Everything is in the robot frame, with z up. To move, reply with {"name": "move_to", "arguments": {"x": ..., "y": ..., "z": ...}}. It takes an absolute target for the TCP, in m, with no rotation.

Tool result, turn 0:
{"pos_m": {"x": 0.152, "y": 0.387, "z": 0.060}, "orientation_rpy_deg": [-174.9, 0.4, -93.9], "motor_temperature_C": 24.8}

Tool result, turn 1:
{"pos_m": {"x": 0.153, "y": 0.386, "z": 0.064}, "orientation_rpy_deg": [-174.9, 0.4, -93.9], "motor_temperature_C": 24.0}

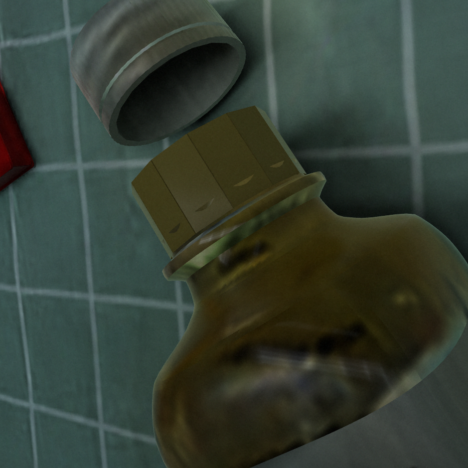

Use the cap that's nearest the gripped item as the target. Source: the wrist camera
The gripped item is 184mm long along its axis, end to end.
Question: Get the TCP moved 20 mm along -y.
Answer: {"name": "move_to", "arguments": {"x": 0.153, "y": 0.366, "z": 0.064}}
